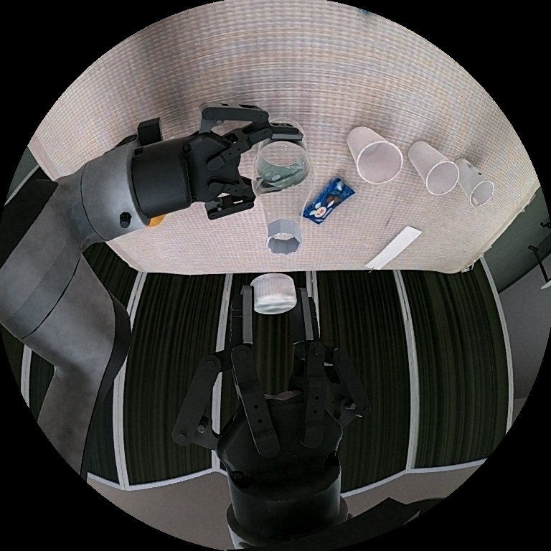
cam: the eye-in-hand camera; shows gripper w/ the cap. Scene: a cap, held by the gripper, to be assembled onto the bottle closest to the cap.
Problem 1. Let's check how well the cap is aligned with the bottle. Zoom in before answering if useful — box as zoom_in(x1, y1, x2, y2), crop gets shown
zoom_in(220, 210, 350, 340)
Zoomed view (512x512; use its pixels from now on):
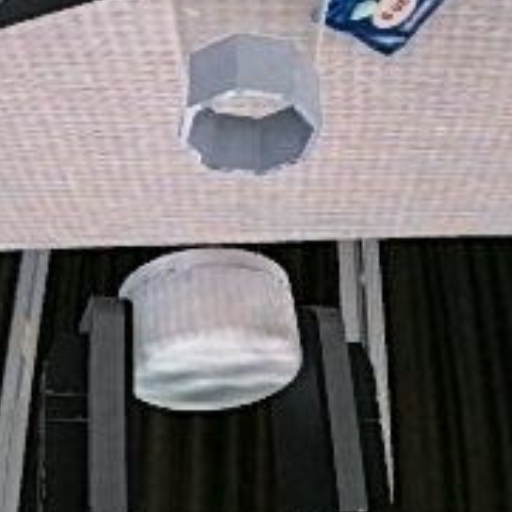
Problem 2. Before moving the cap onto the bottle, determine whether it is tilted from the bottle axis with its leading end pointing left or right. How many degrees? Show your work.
Leading end at [204, 295]
10 mm back along its center line: [209, 343]
If it were straight, that would be at [202, 345]
The difference has a component of 6.8 px right
At about 5.64 px/mm, that's 6.8 / 5.64 = 1.2 mm
Its rear end leans asin(1.2 / 10) = 7° that way, so its leading end points left
=> Left, 7°
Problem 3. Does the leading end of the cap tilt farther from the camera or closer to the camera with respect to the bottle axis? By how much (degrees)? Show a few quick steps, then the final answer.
Leading end at [204, 295]
10 mm back along its center line: [209, 343]
If it were straight, that would be at [202, 345]
The difference has a component of 1.7 px closer to the camera
At about 2.11 px/mm, that's 1.7 / 2.11 = 0.8 mm
Its rear end leans asin(0.8 / 10) = 5° that way, so its leading end points farther from the camera
=> Farther, 5°
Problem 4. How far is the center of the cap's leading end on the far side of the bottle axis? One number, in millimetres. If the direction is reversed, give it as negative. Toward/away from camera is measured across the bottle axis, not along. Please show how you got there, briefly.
Leading end at [204, 295], bottle at [249, 135]
Gap along the axis ≈ 23.6 mm
Pushed straight on, it lands at [207, 187]
Its miss has a component of 53.2 px farther from the camera
Scale that way ≈ 3.08 px/mm
Offset = 53.2 / 3.08 = 17.3 mm
=> +17.3
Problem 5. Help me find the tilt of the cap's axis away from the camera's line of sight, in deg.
60°
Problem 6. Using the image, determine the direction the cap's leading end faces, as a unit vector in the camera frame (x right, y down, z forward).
[-0.10, -0.83, 0.54]
